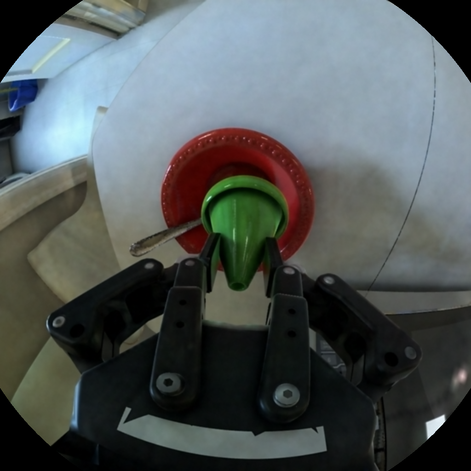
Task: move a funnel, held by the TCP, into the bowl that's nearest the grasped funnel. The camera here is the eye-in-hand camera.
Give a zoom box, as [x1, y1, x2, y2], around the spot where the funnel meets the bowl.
[140, 70, 410, 340]
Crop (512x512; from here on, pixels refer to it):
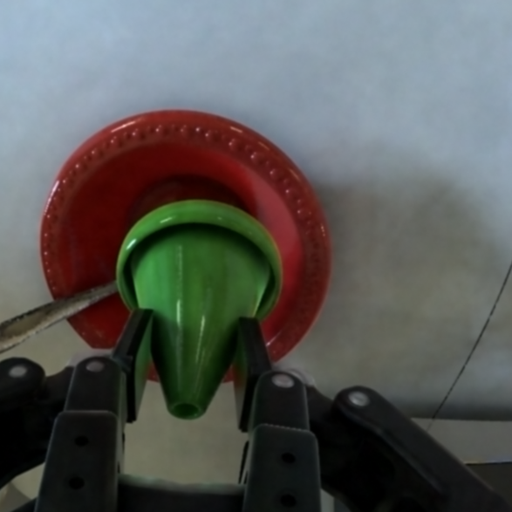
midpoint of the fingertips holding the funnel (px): (193, 339)
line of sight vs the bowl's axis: 28°
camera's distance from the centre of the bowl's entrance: 17.6 cm
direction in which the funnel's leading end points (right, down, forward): [0.09, -0.70, 0.71]
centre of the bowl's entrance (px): (173, 274)
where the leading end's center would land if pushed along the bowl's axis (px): (203, 260)

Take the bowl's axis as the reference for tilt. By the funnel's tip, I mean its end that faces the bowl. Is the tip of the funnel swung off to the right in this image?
No.
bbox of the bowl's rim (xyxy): [49, 131, 314, 381]

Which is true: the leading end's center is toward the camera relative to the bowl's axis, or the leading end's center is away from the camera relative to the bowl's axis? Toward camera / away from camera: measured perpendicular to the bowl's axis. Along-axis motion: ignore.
toward
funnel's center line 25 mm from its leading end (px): (196, 310)
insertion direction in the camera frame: [0.18, -0.52, 0.84]

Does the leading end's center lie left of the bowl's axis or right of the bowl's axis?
right

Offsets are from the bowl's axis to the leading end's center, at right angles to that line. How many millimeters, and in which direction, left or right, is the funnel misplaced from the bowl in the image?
10 mm, right
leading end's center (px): (200, 270)

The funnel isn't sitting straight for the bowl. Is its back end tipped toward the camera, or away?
Away
